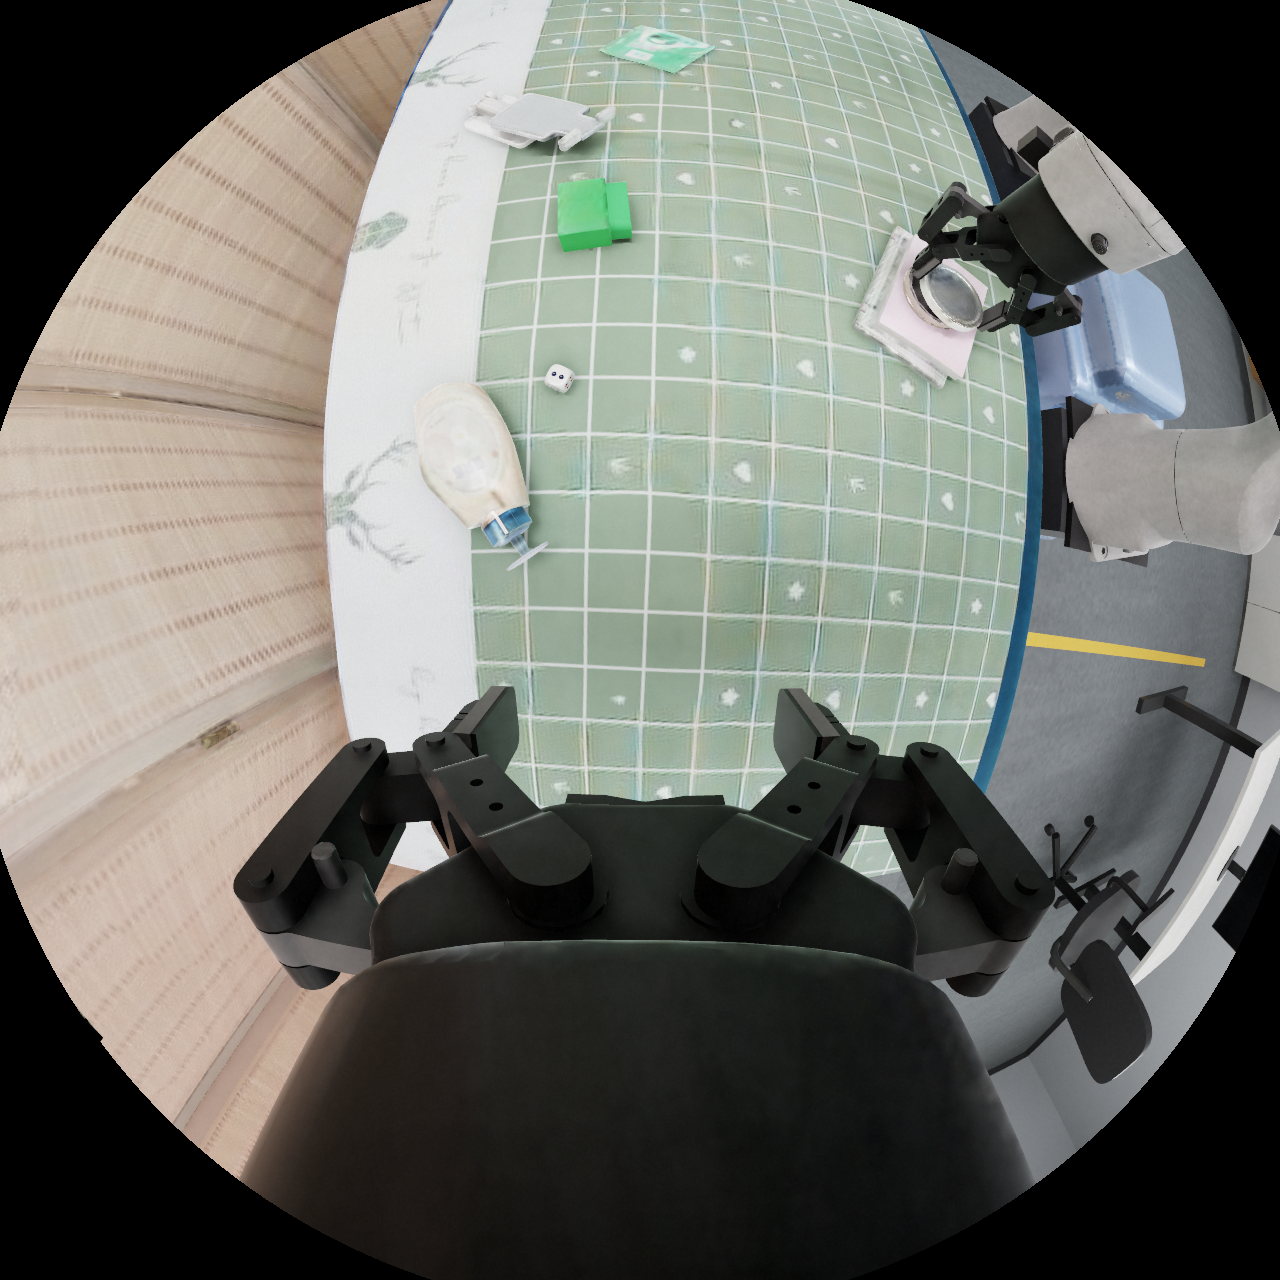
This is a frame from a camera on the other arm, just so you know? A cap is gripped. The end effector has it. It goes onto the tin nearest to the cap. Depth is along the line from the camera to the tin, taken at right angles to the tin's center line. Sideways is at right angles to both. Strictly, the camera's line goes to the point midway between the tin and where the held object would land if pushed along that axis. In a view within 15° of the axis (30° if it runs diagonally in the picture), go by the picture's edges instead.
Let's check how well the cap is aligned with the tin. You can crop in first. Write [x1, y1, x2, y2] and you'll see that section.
[880, 250, 1030, 400]
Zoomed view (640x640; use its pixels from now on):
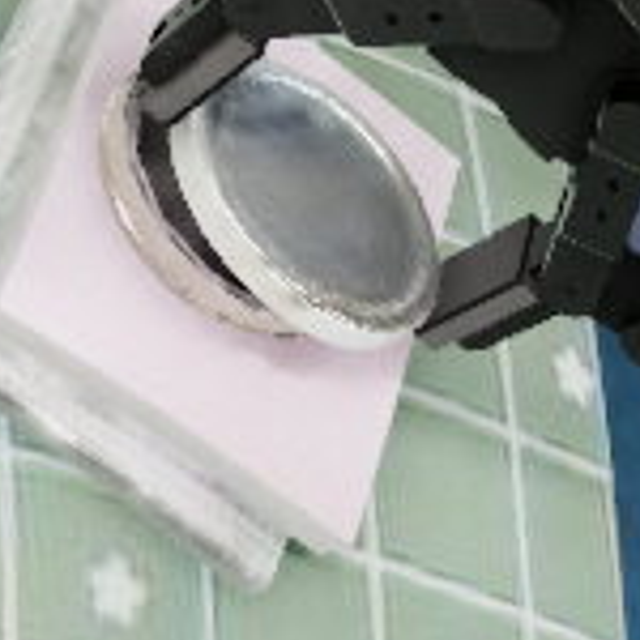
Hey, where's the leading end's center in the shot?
[298, 207]
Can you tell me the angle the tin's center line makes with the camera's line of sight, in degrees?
45
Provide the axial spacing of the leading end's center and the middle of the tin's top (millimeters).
4.3
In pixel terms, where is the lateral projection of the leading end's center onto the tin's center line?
[262, 177]
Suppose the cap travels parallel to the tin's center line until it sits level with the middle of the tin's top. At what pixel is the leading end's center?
[287, 214]
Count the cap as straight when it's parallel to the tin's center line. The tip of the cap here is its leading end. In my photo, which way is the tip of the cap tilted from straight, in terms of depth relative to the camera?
Toward the camera
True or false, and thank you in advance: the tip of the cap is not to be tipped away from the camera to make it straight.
False
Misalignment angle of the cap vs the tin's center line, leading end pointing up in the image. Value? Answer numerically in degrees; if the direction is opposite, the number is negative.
-2
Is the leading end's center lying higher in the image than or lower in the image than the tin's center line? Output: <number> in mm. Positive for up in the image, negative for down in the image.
-9.0
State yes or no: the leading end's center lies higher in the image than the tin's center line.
No
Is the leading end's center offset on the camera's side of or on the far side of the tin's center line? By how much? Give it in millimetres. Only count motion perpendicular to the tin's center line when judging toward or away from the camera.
3.6 mm to the far side
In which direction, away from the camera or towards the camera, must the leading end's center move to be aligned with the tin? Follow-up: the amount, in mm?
3.6 mm towards
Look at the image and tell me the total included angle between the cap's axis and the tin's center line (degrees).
6
